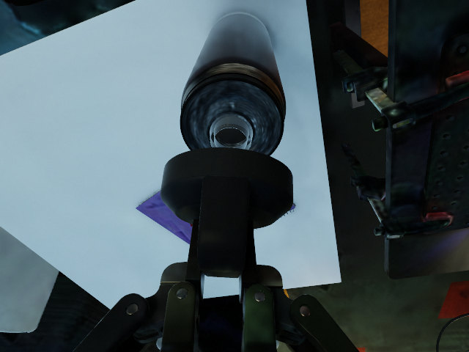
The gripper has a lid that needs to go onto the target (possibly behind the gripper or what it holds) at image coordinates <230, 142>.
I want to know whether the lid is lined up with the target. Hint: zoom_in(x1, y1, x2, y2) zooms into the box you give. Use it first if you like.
zoom_in(120, 80, 360, 320)
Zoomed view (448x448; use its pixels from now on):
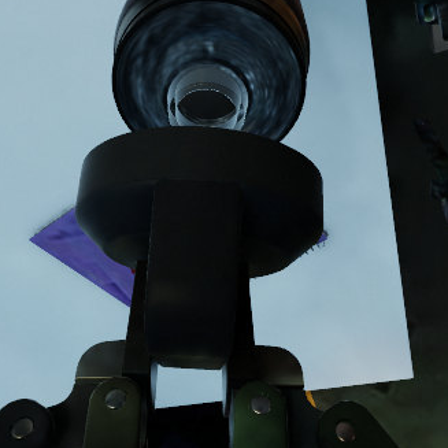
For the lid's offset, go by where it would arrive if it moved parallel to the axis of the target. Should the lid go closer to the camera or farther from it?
Closer
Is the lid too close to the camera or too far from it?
Too far
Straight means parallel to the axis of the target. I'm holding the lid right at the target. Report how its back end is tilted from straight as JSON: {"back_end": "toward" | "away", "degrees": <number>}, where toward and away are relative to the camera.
{"back_end": "away", "degrees": 26}
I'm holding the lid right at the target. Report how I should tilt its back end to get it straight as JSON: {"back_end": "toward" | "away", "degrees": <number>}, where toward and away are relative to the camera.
{"back_end": "toward", "degrees": 26}
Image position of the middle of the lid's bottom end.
[202, 185]
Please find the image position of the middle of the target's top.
[206, 117]
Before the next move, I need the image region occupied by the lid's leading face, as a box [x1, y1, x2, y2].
[82, 124, 322, 224]
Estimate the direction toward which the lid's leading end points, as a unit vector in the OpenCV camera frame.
[0.05, -0.91, 0.41]
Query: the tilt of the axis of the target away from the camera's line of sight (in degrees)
33°
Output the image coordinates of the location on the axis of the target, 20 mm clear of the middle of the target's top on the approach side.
[203, 149]
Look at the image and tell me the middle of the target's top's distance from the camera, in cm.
18.6 cm
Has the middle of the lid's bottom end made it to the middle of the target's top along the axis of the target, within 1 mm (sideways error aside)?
no
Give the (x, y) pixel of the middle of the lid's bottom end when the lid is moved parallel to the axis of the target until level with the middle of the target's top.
[207, 125]
